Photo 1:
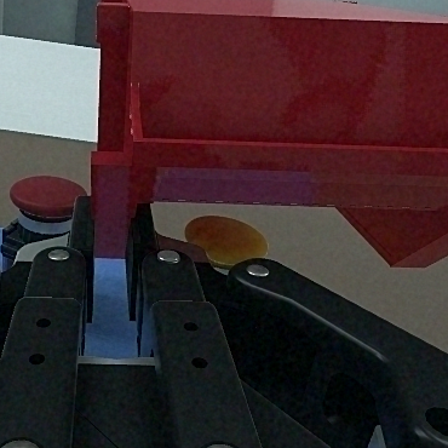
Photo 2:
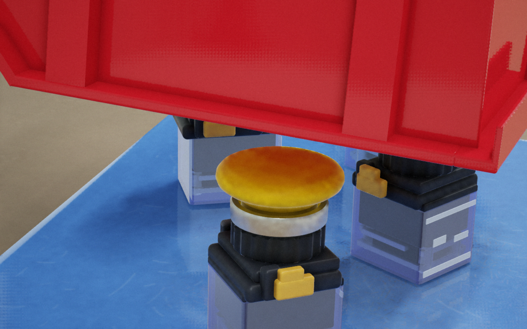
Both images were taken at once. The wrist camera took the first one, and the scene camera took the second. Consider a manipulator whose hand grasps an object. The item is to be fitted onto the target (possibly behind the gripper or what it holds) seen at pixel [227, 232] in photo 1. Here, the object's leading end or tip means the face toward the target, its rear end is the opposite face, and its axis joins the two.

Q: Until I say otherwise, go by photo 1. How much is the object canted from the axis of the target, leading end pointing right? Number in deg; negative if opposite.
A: 6

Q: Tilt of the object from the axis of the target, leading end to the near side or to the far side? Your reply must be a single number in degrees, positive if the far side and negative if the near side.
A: 0

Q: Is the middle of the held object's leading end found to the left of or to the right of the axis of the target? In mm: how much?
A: 10 mm left

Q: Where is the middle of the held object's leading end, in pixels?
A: (218, 183)

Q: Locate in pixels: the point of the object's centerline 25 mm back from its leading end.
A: (226, 129)

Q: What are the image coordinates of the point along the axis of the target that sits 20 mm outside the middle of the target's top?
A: (238, 193)

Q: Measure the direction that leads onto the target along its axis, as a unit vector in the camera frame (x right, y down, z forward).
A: [-0.13, 0.85, 0.51]

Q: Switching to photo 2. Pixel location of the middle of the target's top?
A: (280, 163)

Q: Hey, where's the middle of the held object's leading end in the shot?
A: (300, 86)

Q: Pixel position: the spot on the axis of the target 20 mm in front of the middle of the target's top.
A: (282, 102)

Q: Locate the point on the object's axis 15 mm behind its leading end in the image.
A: (304, 39)

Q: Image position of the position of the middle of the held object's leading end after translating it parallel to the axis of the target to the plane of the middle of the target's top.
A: (297, 154)

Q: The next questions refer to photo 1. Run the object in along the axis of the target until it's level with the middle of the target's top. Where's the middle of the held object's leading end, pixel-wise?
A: (207, 227)

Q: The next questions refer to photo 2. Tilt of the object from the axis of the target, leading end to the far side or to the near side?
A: near side

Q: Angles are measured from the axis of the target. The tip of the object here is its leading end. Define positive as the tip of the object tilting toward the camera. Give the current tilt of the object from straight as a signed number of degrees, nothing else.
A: 5

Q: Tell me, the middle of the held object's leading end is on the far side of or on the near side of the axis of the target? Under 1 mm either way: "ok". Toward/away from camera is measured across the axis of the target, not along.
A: far side

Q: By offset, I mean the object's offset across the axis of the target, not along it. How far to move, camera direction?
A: 8 mm toward the camera.
